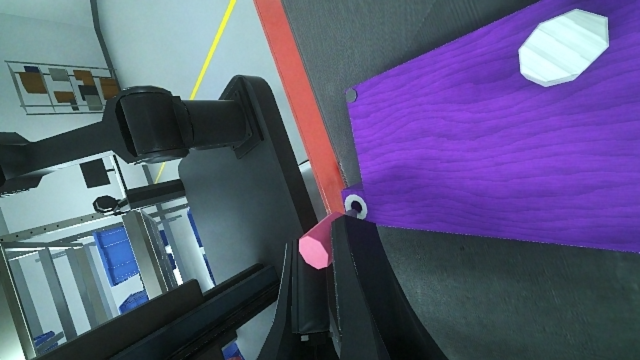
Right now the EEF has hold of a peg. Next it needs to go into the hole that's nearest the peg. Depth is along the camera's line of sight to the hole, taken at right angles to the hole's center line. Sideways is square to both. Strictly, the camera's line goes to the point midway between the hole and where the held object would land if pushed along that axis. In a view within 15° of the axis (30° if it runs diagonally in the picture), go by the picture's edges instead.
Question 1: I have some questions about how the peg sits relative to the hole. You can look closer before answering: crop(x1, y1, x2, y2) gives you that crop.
crop(300, 150, 400, 250)
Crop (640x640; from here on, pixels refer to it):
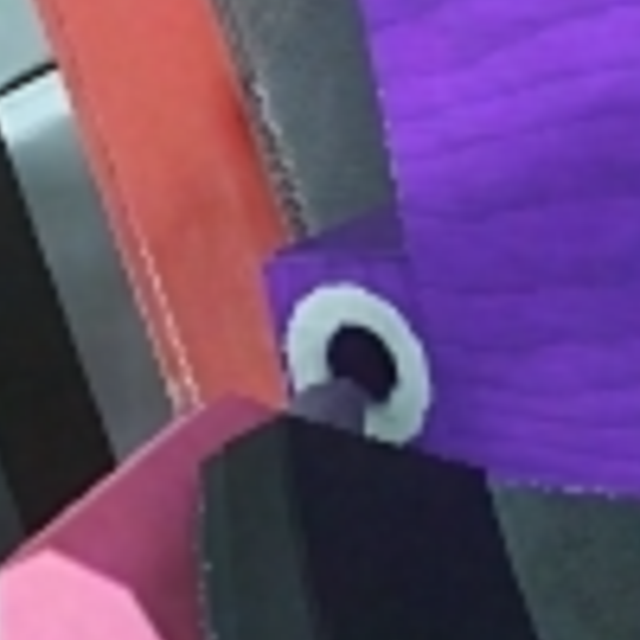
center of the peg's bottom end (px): (351, 396)
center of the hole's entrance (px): (355, 368)
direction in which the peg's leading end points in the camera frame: [0.56, -0.32, 0.76]
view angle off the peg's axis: 38°
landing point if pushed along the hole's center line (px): (370, 385)
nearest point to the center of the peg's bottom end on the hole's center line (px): (336, 378)
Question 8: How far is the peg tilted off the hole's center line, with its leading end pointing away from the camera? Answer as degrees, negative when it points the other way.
6
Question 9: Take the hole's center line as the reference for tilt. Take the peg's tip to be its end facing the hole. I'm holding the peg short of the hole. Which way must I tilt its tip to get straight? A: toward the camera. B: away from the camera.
A
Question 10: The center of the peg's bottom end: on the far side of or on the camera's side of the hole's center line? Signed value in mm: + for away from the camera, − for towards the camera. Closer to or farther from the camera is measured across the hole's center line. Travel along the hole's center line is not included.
-1
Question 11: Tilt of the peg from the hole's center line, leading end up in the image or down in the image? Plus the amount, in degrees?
up, 9°
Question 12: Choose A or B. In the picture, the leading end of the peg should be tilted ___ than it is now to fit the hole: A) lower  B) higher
A
